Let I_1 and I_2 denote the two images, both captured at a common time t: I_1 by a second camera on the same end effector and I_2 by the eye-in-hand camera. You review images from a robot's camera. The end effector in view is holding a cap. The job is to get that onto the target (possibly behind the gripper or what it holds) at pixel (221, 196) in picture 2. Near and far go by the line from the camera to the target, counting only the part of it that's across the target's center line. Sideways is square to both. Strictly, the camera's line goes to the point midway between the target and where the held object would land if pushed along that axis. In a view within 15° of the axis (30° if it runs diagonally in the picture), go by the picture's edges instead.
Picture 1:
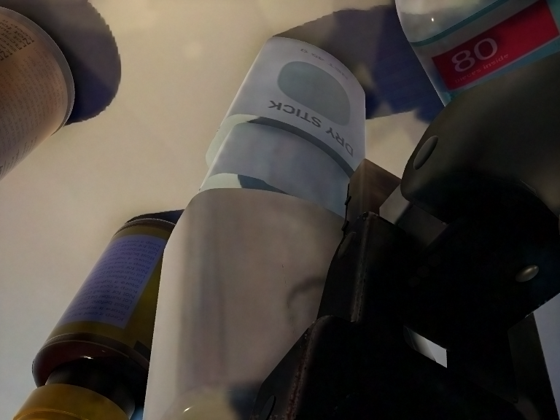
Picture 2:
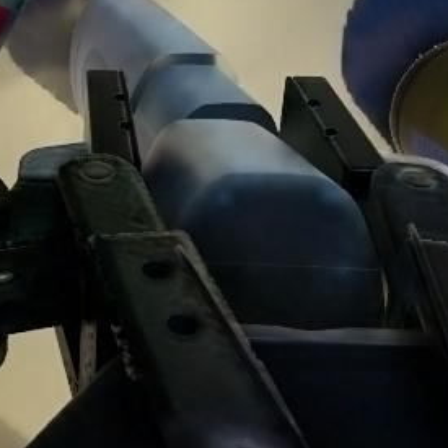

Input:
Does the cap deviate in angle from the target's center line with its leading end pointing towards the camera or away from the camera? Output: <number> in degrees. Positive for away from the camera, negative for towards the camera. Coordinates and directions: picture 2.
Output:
14.0
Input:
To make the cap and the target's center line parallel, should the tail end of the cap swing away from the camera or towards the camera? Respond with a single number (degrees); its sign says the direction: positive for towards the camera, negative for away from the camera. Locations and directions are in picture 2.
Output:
-14.0
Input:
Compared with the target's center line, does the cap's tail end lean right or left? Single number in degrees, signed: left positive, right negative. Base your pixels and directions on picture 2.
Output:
0.5
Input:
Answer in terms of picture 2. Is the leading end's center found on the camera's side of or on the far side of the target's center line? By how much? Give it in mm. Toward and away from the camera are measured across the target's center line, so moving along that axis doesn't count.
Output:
Camera's side, 6 mm
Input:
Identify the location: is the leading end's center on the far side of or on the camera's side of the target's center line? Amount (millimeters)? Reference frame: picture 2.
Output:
Camera's side, 6 mm
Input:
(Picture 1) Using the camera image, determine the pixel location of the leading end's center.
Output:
(281, 264)
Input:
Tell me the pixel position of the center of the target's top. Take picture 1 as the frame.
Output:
(271, 234)
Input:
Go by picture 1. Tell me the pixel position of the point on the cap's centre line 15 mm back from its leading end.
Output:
(291, 317)
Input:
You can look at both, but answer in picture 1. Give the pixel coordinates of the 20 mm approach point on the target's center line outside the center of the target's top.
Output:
(257, 291)
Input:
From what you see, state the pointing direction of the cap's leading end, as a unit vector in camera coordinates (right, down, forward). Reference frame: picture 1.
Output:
[-0.11, -0.52, 0.85]
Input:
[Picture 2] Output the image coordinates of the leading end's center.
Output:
(209, 243)
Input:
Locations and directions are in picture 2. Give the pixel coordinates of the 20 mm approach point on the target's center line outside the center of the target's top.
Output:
(258, 243)
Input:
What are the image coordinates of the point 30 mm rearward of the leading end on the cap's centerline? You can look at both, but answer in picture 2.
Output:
(246, 305)
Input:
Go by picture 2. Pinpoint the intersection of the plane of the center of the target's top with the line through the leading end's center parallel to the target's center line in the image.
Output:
(176, 194)
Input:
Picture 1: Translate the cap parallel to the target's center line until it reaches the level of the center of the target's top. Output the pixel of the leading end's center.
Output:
(293, 207)
